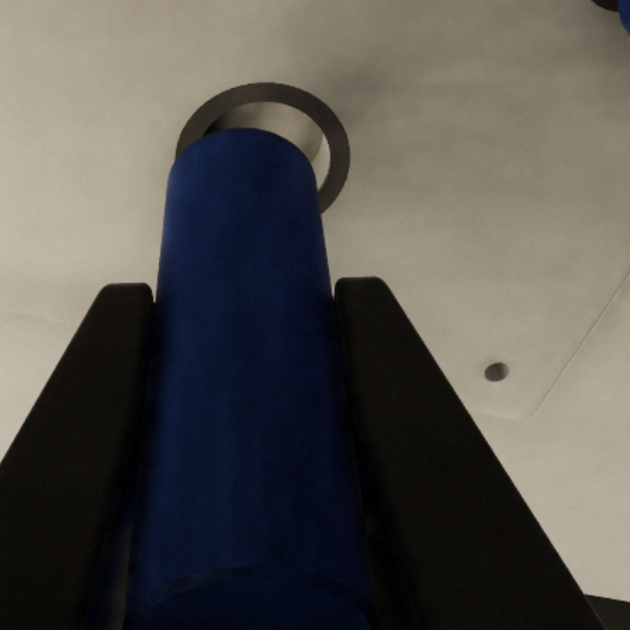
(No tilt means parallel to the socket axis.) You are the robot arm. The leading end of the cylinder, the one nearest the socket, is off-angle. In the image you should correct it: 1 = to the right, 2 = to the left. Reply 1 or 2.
2

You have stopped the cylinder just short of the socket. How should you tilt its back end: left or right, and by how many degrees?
Right, 2°

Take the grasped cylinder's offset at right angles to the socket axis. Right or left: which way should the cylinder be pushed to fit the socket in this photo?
It should be pushed to the right.

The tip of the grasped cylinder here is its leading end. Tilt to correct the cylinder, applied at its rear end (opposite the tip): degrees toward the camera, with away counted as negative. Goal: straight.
5°

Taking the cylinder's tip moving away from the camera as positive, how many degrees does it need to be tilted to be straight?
5°

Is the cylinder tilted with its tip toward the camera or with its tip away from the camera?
It's tilted 5° with its tip toward the camera.

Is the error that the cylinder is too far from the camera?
No

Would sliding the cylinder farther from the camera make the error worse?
No
